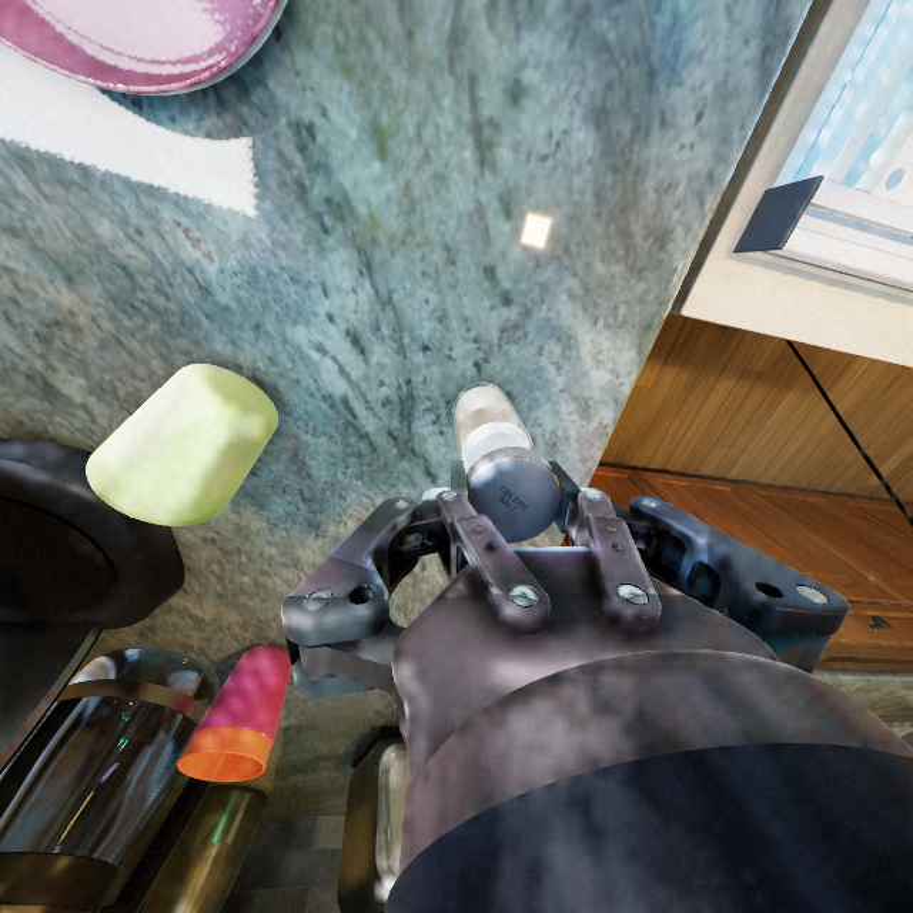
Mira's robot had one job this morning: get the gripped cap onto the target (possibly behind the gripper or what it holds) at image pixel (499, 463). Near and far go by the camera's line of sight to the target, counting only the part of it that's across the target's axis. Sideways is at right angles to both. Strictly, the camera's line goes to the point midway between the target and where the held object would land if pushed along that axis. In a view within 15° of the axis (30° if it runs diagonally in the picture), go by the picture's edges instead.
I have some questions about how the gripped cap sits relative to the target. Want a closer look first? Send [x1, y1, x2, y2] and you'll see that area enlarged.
[440, 390, 590, 540]
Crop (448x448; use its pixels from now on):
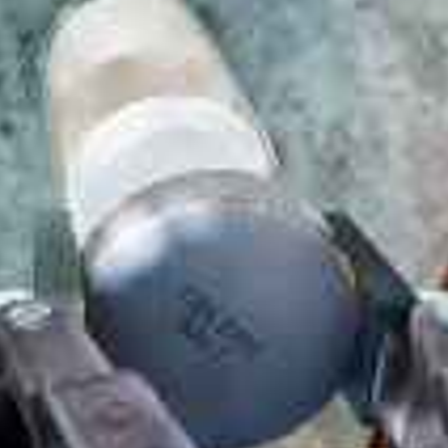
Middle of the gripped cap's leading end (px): (203, 293)
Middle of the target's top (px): (177, 218)
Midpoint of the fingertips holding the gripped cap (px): (186, 257)
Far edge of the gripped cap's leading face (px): (242, 404)
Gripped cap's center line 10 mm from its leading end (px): (214, 322)
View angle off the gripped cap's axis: 28°
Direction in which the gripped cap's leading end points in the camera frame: [-0.01, -0.35, 0.94]
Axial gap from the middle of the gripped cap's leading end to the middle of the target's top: 23.5 mm
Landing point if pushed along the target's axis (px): (178, 220)
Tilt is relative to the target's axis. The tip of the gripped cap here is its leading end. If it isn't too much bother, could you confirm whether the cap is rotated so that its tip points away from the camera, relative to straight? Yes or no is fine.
Yes
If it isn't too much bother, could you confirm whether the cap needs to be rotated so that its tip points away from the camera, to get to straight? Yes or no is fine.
No
